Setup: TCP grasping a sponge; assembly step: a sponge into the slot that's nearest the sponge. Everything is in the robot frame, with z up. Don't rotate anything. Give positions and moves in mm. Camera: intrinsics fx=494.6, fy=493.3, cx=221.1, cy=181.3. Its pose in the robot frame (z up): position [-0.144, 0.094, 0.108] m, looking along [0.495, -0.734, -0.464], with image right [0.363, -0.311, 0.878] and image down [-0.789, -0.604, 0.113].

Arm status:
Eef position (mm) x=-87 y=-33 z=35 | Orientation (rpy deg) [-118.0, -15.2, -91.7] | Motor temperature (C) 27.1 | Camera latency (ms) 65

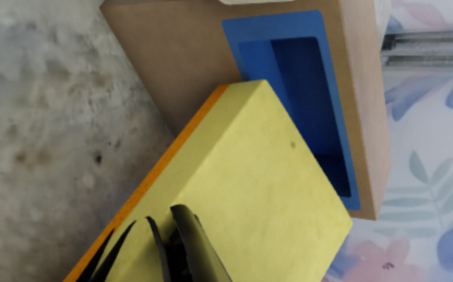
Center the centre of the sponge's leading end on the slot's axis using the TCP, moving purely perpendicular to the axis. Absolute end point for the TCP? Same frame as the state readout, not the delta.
x=-87 y=-24 z=39
